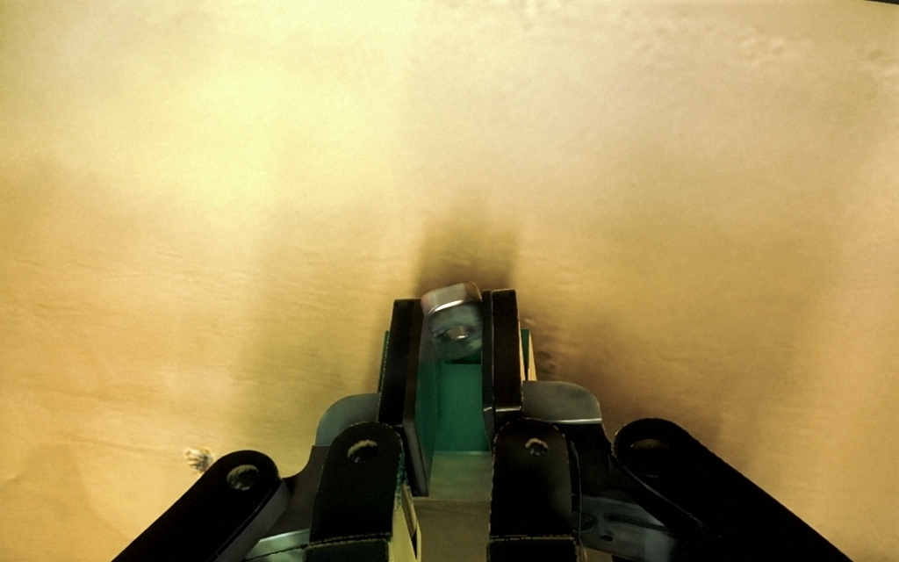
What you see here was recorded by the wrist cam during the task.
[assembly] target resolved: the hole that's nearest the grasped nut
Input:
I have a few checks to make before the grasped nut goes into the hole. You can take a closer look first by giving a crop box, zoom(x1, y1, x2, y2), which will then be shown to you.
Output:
zoom(370, 230, 540, 400)
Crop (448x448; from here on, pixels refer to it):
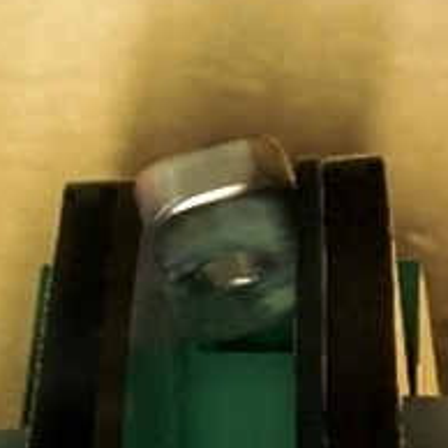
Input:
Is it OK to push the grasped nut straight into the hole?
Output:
No. Swing the grasped nut's tail end 6 degrees away from the camera, pivoting on its leading end. Twist it 18 degrees clockwise, as seen from its tail end. Shift the grasped nut 2.2 mm right. Then guide it straight in.
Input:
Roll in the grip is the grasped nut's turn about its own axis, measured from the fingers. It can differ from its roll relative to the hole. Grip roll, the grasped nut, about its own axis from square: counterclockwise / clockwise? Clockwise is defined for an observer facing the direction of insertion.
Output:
Counterclockwise
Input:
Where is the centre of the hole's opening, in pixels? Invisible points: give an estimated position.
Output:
[274, 322]
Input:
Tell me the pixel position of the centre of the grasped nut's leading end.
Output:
[244, 310]
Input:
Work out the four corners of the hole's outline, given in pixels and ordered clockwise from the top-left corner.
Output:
[200, 291], [353, 290], [350, 353], [195, 353]
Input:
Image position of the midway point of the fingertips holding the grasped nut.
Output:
[236, 268]
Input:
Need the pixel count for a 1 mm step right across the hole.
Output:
11.6
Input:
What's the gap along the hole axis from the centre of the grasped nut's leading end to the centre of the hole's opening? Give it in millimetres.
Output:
3.5 mm
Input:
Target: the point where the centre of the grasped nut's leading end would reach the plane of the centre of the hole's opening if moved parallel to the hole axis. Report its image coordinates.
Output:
[250, 330]
